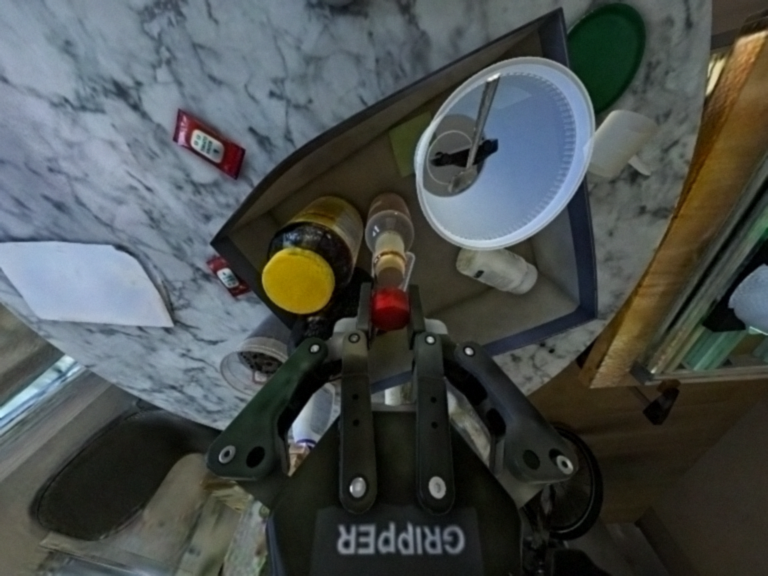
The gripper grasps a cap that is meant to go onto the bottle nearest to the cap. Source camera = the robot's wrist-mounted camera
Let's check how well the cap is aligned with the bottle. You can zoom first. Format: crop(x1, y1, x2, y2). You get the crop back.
crop(340, 250, 440, 350)
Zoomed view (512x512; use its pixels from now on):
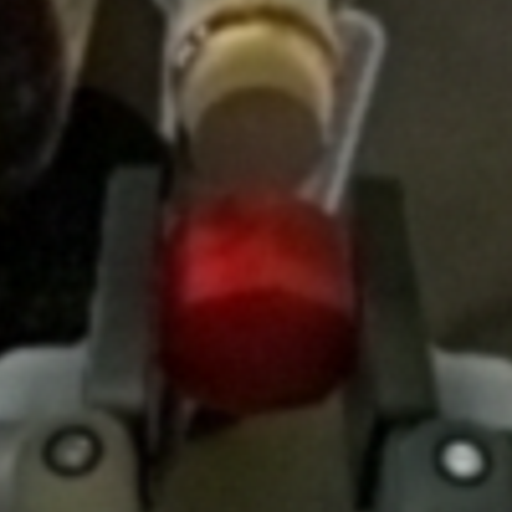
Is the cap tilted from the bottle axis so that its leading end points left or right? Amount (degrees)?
Right, 1°
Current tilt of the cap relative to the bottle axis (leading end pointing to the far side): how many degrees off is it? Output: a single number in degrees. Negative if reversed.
-13
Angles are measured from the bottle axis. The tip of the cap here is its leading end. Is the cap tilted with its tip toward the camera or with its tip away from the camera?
It's tilted 13° with its tip toward the camera.
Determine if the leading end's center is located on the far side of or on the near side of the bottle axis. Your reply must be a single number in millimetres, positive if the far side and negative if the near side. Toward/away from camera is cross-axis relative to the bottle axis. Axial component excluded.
5
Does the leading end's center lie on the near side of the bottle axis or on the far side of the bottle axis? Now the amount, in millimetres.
Far side, 5 mm
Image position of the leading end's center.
[256, 261]
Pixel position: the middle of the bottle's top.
[257, 144]
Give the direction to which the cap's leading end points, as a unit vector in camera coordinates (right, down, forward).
[0.01, -0.71, 0.70]
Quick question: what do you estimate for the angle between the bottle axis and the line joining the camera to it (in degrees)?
30°
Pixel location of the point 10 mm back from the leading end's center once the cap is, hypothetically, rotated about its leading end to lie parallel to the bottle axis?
[258, 311]
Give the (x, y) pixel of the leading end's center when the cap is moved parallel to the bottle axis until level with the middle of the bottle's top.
[254, 174]
